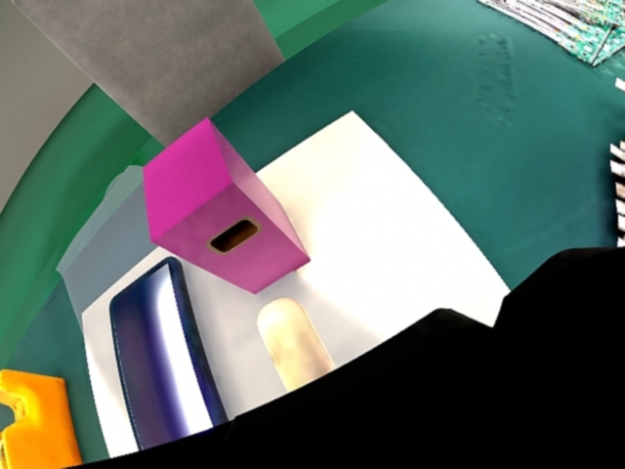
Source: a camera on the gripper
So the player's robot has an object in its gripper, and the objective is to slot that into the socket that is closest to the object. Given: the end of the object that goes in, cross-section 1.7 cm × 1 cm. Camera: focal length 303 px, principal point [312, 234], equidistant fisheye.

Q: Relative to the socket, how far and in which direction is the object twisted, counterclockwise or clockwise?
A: It's twisted 5° clockwise.

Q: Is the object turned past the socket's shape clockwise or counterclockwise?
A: clockwise

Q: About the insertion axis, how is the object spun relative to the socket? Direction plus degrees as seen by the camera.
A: CW 5°

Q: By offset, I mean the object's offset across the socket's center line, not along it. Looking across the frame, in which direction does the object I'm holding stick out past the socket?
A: To the right.

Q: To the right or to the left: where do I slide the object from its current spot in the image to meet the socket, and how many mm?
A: To the left, 4.6 mm

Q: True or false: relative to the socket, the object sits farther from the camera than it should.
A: False

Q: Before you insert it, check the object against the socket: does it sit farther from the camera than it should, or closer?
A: Closer
